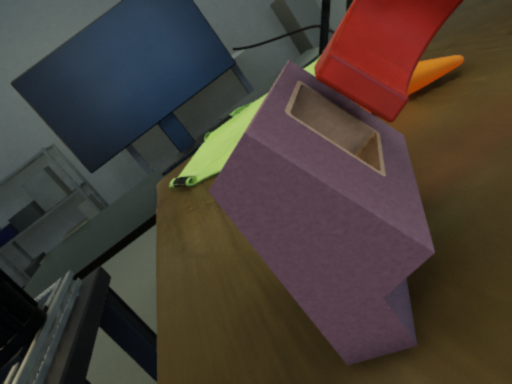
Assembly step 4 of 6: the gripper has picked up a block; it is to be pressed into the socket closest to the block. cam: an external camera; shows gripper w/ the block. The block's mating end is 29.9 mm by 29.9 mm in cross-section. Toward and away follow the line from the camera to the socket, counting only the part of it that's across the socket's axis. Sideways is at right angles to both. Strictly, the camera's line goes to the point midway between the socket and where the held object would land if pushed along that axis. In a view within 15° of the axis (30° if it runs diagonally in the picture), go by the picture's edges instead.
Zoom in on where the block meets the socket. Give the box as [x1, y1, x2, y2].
[250, 0, 500, 250]
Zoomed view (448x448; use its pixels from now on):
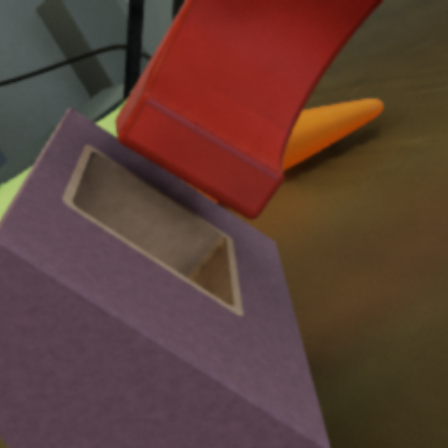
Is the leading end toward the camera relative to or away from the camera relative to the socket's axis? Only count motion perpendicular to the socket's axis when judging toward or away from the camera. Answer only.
away
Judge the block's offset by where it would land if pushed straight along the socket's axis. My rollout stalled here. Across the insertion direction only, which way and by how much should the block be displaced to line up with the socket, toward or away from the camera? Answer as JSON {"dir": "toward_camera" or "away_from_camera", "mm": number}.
{"dir": "toward_camera", "mm": 10}
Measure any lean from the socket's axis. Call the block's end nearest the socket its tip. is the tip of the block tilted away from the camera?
no
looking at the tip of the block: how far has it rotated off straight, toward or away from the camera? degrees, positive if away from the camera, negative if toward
-8°
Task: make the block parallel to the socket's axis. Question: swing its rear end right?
yes
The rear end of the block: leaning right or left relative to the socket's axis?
left
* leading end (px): (178, 169)
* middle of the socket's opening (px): (157, 222)
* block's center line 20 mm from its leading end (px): (237, 76)
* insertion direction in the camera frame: [-0.49, 0.70, 0.52]
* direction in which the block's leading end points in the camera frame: [-0.48, 0.79, 0.39]
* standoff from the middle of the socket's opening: 8 mm
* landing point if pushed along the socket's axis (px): (154, 201)
